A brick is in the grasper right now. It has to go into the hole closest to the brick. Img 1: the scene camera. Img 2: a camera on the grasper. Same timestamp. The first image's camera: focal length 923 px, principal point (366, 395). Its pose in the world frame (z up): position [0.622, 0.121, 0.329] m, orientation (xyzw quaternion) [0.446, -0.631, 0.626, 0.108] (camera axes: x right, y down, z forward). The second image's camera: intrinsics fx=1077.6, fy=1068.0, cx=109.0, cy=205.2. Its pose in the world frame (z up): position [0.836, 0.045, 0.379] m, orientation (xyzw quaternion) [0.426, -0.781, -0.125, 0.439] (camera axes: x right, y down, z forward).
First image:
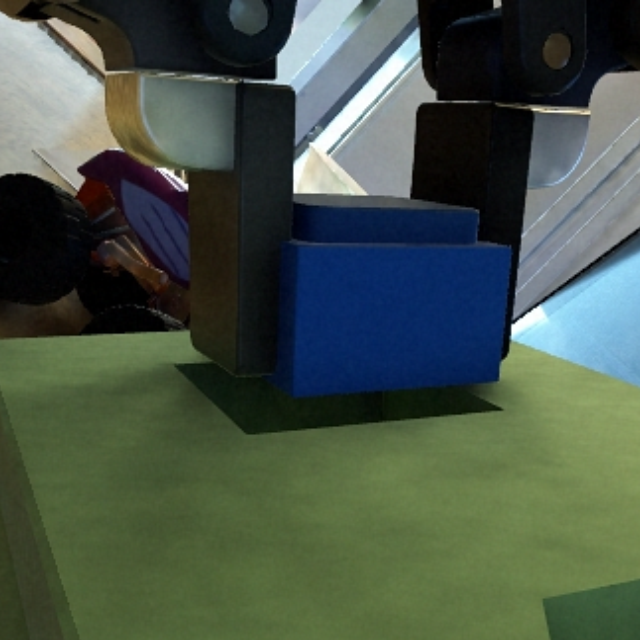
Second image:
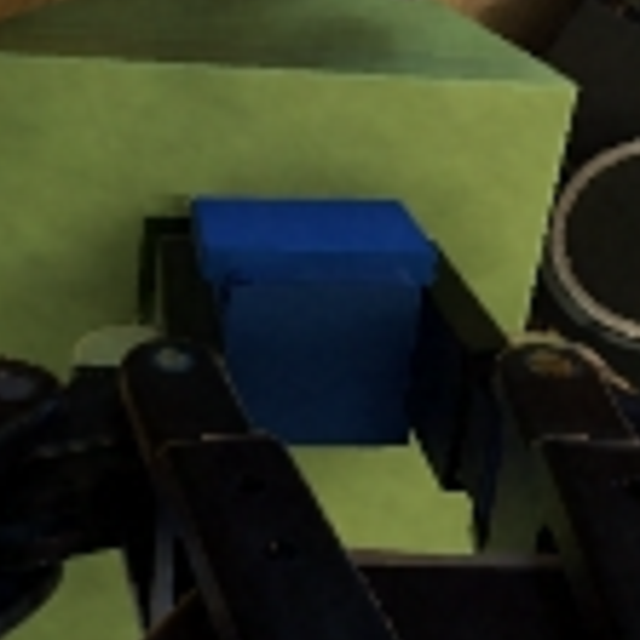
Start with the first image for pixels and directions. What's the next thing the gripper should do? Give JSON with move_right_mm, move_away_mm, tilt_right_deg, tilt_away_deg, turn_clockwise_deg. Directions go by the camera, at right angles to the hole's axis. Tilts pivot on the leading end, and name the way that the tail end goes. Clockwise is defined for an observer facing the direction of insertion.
{"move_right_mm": -2.8, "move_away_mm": -8.6, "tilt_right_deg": -1, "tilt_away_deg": 0, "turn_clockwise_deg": 2}
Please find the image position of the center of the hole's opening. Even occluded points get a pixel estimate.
(328, 385)
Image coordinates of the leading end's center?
(349, 362)
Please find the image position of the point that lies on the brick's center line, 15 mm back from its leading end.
(354, 262)
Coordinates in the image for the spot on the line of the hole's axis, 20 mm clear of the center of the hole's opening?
(333, 243)
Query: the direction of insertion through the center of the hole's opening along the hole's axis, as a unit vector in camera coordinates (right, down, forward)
[-0.04, 0.96, 0.27]
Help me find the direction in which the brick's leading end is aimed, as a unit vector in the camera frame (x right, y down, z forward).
[-0.06, 0.96, 0.26]
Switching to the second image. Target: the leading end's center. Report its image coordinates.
(288, 291)
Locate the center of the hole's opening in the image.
(244, 322)
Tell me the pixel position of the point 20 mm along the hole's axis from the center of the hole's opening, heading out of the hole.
(260, 385)
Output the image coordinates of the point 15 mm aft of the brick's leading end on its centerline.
(305, 336)
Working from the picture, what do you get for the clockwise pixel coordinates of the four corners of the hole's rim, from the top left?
(143, 215), (369, 227), (339, 421), (128, 410)
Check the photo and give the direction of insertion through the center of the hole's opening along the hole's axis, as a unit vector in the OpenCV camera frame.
[0.00, -0.37, 0.93]
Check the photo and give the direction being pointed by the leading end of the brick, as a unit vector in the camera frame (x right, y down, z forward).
[-0.01, -0.37, 0.93]
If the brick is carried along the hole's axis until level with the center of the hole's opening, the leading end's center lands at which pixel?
(287, 287)
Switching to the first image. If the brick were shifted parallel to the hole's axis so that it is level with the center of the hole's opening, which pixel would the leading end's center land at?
(348, 372)
